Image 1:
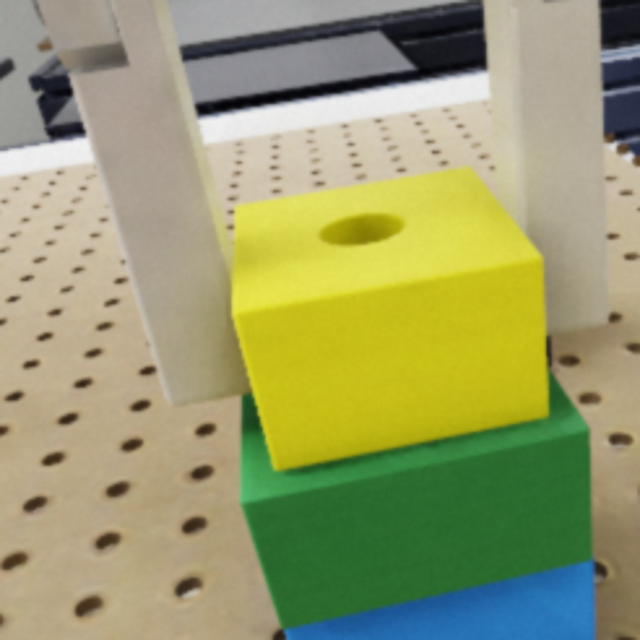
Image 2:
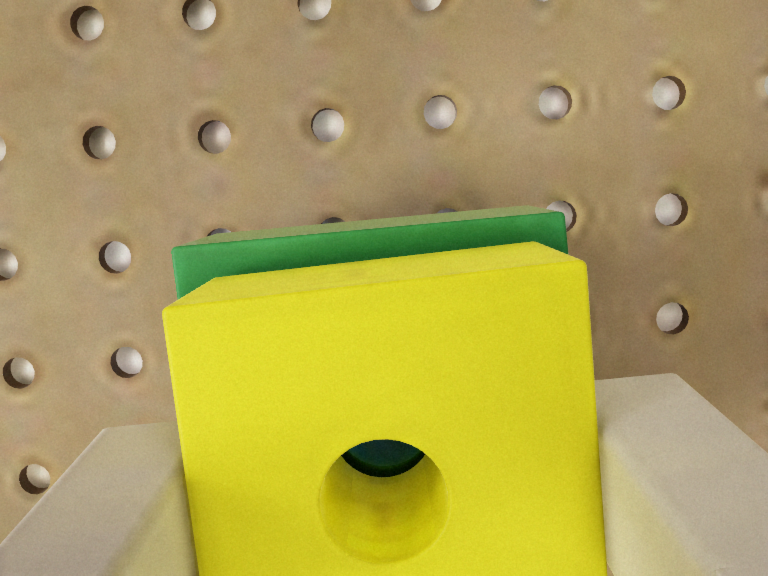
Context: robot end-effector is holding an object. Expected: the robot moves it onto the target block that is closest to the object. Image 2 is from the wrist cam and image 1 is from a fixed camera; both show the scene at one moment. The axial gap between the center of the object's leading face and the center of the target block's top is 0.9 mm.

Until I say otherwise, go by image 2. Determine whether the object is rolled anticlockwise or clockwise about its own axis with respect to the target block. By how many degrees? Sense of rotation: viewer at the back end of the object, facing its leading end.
anticlockwise, 0.6°
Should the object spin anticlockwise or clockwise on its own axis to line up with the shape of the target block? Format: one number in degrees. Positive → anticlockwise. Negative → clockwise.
-0.6
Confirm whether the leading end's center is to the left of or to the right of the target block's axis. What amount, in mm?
right, 0.4 mm
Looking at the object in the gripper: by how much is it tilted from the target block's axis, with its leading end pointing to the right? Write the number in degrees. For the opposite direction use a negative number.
-0.6
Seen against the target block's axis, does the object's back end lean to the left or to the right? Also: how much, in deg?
right, 0.6°
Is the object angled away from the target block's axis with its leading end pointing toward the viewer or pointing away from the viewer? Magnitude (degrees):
away, 0.1°
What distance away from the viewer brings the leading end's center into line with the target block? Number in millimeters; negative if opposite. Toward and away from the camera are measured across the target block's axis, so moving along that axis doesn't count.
0.0
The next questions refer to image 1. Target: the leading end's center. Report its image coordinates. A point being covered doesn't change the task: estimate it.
(393, 372)
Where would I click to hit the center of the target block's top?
(392, 376)
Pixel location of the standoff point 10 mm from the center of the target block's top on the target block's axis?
(384, 332)
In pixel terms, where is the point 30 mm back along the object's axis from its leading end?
(370, 227)
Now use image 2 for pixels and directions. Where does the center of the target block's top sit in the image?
(390, 426)
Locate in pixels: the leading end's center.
(392, 428)
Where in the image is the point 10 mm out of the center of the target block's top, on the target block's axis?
(390, 446)
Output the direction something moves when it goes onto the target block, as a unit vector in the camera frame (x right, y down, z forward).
[0.00, -0.13, 0.99]
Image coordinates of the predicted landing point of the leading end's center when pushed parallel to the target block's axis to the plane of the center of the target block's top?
(392, 426)
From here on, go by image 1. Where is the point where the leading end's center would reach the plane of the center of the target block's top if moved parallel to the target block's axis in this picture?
(394, 376)
